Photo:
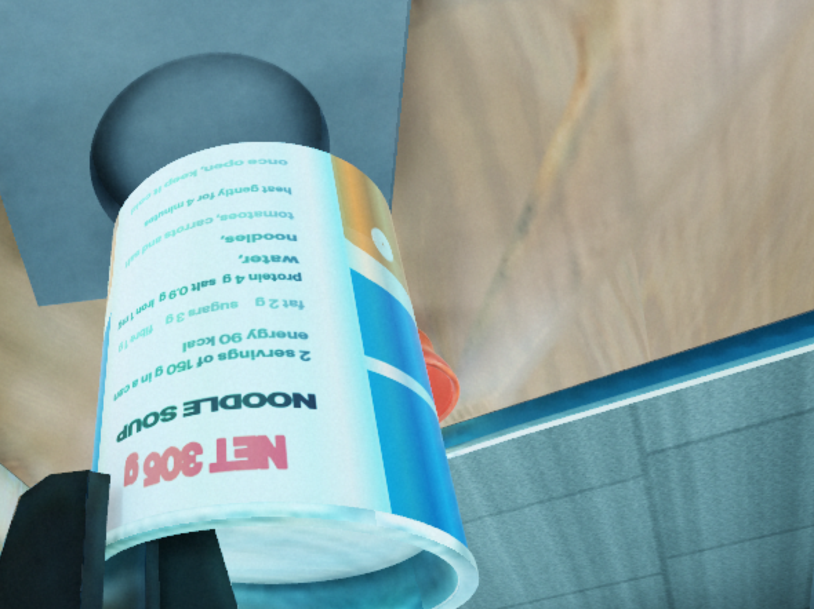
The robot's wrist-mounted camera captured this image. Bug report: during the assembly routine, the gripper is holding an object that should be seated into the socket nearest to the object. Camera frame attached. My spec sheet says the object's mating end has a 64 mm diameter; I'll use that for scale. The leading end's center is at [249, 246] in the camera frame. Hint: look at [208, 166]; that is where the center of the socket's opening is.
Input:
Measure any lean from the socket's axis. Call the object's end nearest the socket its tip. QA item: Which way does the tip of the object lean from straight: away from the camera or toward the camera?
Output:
The tip leans 9° toward the camera.
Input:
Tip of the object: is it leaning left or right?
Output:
Right.
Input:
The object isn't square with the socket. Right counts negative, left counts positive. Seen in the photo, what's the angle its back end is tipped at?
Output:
5°
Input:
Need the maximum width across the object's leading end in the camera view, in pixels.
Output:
278 px
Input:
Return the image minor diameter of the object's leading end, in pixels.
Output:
185 px
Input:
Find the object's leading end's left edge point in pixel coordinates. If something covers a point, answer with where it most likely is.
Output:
[116, 260]
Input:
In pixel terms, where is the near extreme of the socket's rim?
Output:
[188, 55]
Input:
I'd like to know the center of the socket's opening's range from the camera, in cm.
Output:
20.5 cm
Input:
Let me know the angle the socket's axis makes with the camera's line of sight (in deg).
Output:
33°
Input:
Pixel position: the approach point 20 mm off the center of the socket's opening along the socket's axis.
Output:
[215, 209]
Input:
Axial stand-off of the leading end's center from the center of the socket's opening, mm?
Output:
36.2 mm
